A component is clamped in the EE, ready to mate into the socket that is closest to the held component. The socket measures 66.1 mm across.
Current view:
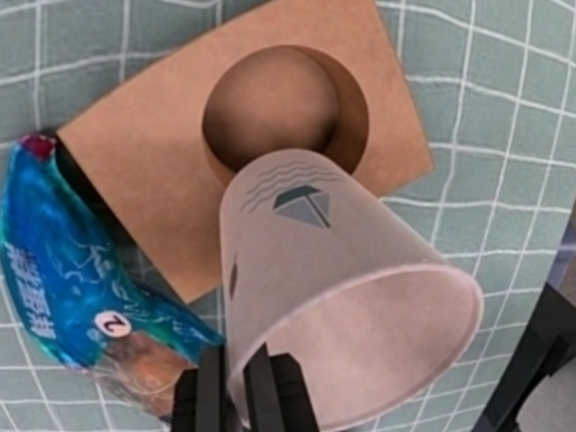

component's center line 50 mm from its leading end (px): (329, 296)

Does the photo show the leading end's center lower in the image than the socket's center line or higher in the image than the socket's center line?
lower

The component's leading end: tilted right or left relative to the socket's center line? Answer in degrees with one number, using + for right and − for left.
-4

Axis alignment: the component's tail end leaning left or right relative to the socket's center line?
right
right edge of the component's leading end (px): (344, 199)
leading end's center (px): (284, 206)
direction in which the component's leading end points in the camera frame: [-0.29, -0.66, 0.69]

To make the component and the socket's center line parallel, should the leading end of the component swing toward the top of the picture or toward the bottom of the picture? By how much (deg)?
down, 12°

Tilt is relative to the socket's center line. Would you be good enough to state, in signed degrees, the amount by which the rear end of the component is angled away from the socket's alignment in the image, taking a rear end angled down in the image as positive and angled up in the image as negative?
+12°
